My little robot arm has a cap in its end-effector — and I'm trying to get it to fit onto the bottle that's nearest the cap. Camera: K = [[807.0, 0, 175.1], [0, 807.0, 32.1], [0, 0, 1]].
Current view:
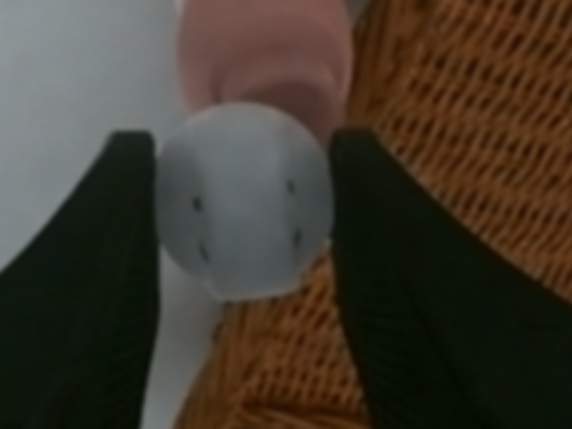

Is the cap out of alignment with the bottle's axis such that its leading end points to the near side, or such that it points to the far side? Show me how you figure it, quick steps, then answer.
Leading end at [240, 190]
10 mm back along its center line: [245, 210]
If it were straight, that would be at [249, 235]
The difference has a component of 21.3 px to the near side
At about 5.18 px/mm, that's 21.3 / 5.18 = 4.1 mm
Its rear end leans asin(4.1 / 10) = 24° that way, so its leading end points to the far side
So: far side

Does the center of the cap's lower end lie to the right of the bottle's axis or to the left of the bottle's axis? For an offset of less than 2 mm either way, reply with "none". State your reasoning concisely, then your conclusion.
Leading end at [240, 190], bottle at [287, 122]
Gap along the axis ≈ 8.4 mm
Pushed straight on, it lands at [233, 156]
Its miss has a component of 60.8 px left
Scale that way ≈ 6.12 px/mm
Offset = 60.8 / 6.12 = 9.9 mm
So: left

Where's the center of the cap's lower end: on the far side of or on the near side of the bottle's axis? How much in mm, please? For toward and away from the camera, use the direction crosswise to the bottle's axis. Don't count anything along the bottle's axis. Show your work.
Leading end at [240, 190], bottle at [287, 122]
Gap along the axis ≈ 8.4 mm
Pushed straight on, it lands at [233, 156]
Its miss has a component of 20.5 px to the far side
Scale that way ≈ 4.87 px/mm
Offset = 20.5 / 4.87 = 4.2 mm
So: 4.2 mm to the far side
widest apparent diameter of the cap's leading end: 181 px
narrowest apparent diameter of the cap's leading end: 175 px
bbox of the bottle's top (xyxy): [228, 72, 345, 169]
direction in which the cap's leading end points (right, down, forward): [0.01, -0.09, 1.00]
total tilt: 24 degrees
